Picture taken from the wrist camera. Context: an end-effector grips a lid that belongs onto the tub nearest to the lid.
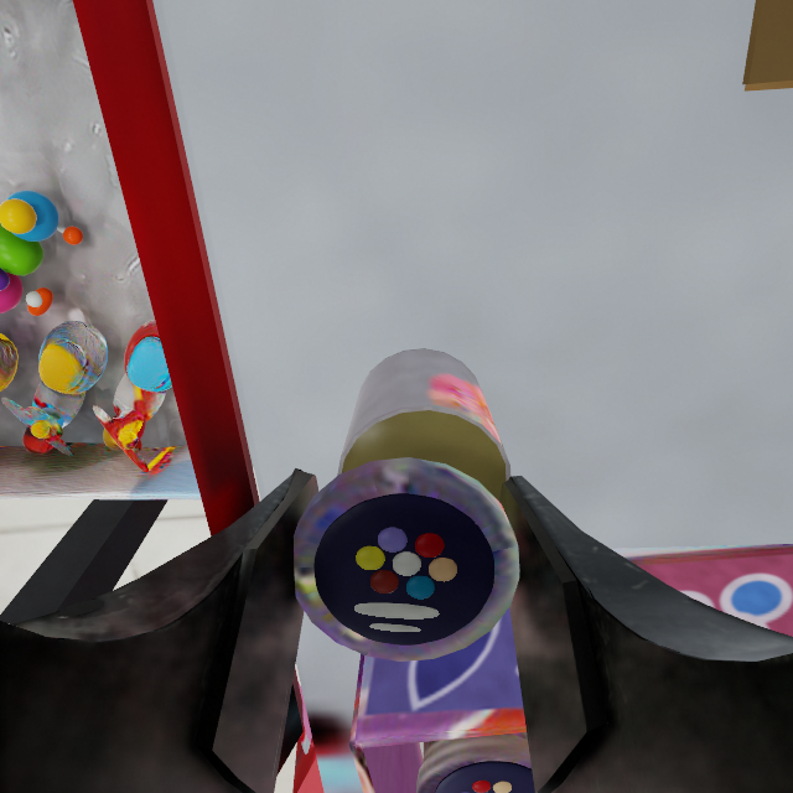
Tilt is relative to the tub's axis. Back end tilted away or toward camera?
toward
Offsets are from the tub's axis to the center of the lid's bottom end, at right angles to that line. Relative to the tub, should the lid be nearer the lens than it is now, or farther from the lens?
Nearer
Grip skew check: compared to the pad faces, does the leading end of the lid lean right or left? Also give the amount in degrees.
0 degrees
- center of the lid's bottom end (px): [404, 557]
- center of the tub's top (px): [423, 485]
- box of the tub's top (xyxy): [368, 436, 479, 530]
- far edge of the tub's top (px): [424, 530]
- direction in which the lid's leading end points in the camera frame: [0.02, -0.36, 0.93]
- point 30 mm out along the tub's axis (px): [427, 566]
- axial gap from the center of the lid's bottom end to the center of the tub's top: 25.0 mm
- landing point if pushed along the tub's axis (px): [404, 491]
